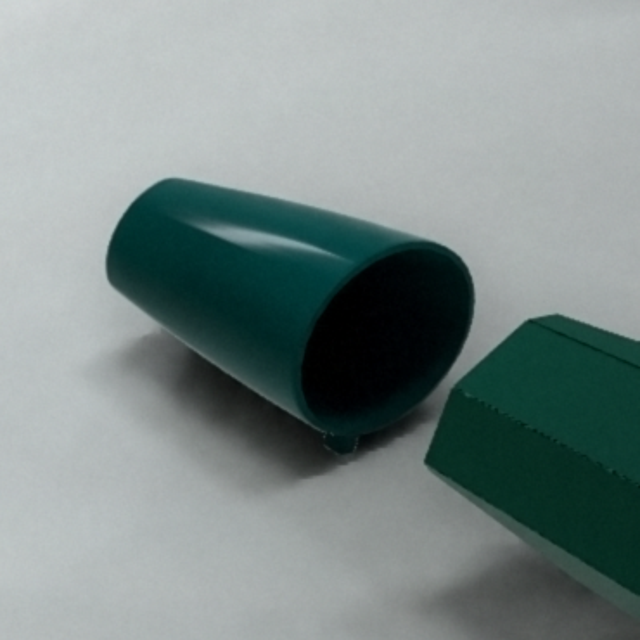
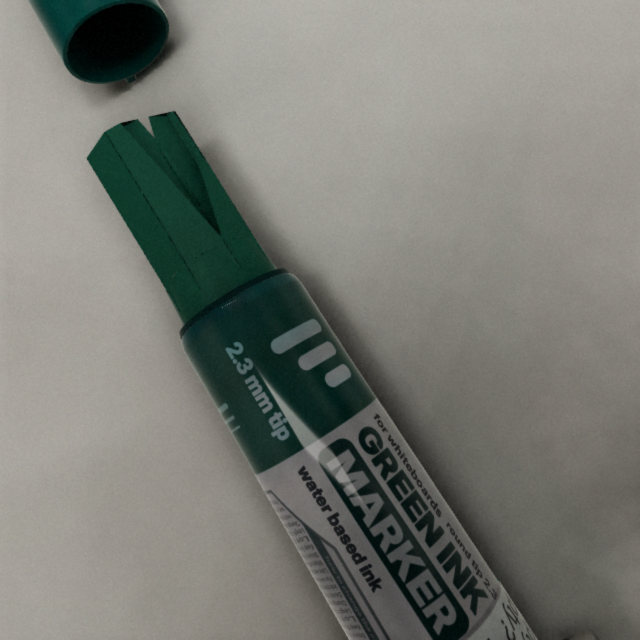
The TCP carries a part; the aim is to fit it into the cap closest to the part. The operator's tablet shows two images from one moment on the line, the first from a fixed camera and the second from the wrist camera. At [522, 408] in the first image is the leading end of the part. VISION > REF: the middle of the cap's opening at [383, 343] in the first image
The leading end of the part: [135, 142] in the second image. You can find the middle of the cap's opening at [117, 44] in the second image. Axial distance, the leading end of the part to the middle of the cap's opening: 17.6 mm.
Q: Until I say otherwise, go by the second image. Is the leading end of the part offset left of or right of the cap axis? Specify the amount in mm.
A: 5 mm left

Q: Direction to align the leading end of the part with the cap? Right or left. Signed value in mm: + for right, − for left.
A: 5

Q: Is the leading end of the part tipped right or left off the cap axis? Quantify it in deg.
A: 1° left

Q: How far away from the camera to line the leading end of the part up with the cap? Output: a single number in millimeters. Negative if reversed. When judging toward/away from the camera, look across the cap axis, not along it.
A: 3

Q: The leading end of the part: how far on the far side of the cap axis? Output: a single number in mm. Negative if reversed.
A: -3

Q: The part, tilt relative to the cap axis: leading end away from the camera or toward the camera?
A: Toward

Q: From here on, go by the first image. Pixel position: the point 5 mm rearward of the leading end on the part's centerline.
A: [590, 442]

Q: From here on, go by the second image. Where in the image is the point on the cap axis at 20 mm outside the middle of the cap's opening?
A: [178, 146]

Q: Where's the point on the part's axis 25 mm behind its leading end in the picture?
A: [221, 282]

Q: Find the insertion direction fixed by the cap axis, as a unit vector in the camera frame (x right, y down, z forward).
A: [-0.51, -0.85, 0.14]

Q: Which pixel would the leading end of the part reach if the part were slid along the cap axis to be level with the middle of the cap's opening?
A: [81, 50]

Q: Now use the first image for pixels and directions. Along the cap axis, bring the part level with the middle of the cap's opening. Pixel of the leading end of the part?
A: [338, 323]

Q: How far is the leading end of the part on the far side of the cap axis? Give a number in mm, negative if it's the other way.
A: -6

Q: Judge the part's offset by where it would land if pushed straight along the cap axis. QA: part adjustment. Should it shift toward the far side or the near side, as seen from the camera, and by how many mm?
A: Far side, 6 mm
